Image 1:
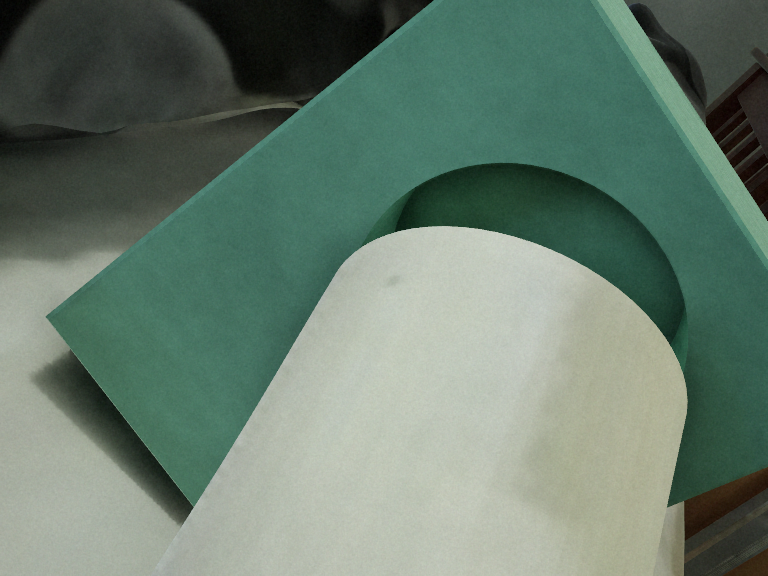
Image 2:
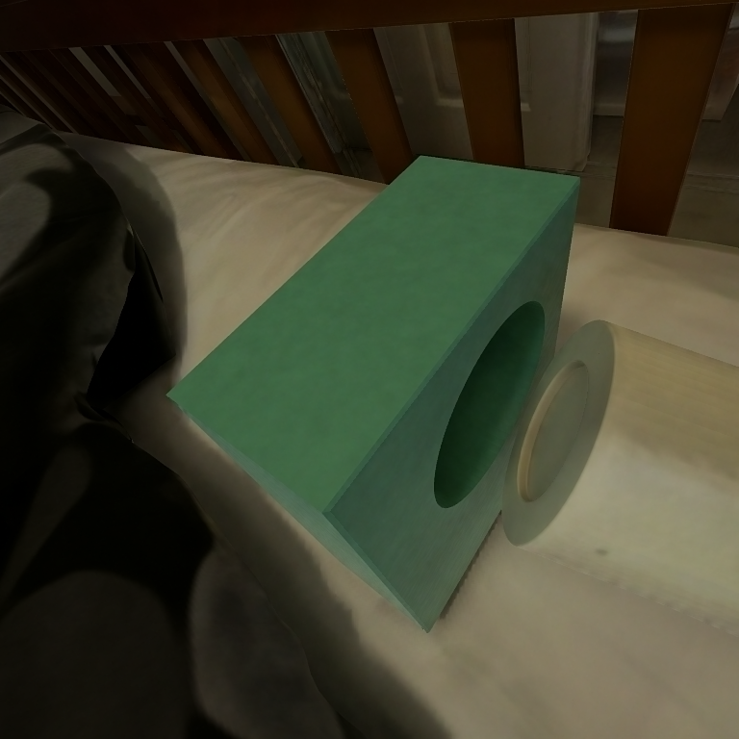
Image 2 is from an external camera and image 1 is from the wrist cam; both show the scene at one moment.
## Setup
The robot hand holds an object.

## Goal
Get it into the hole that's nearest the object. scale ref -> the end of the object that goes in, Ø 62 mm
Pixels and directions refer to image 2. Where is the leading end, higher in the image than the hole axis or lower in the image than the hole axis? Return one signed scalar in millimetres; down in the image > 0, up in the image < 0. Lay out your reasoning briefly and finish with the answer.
Leading end at (547, 429), hole at (495, 408)
Gap along the axis ≈ 14.9 mm
Pushed straight in, it lands at (495, 406)
Its miss has a component of 2.2 px up in the image
Scale that way ≈ 3.53 px/mm
Offset = 2.2 / 3.53 = 0.6 mm
Answer: -0.6
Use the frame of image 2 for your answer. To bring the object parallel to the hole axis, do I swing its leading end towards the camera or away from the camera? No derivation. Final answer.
Away
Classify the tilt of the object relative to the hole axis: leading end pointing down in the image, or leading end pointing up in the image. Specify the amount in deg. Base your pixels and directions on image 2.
Down, 3 deg
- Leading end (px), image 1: (495, 367)
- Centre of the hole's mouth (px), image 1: (507, 331)
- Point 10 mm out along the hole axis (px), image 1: (497, 353)
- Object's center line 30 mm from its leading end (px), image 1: (432, 519)
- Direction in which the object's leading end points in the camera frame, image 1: [0.39, -0.68, 0.62]
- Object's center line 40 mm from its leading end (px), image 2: (700, 487)
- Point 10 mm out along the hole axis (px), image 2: (528, 423)
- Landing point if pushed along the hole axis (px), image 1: (510, 332)
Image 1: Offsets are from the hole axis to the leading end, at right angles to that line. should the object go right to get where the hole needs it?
no
